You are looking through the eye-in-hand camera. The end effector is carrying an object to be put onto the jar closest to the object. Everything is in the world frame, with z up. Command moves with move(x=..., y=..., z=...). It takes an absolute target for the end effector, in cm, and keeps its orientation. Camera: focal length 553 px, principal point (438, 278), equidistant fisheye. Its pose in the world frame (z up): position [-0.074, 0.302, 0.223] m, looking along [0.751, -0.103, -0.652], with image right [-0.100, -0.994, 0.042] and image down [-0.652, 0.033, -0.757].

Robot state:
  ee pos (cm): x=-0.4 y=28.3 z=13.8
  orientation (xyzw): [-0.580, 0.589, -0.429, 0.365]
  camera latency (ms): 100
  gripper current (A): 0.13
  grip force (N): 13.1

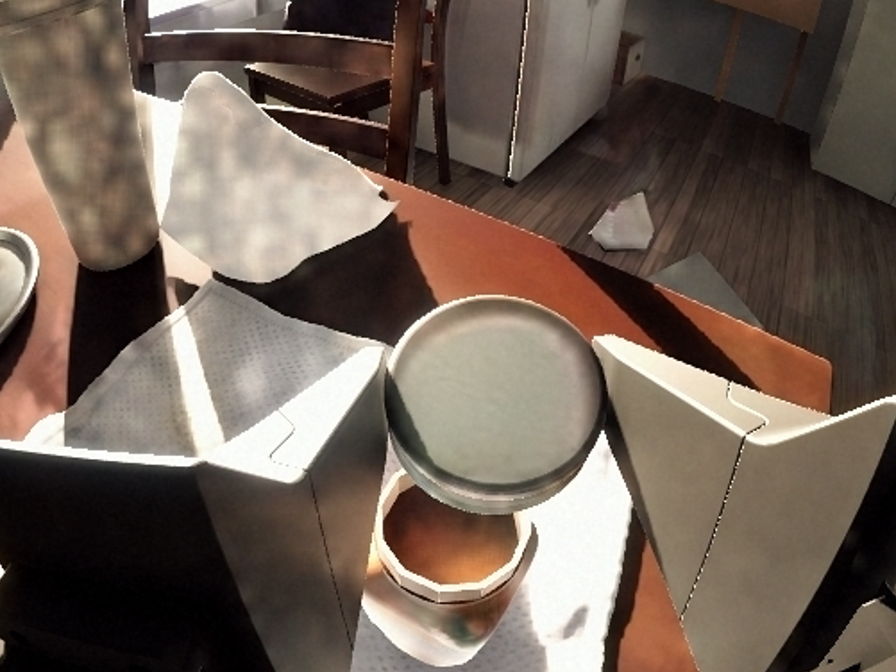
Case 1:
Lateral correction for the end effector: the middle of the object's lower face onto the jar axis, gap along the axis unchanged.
move(x=-1.4, y=29.0, z=13.8)
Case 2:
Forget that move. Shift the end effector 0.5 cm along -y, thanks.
move(x=-0.4, y=27.8, z=13.8)
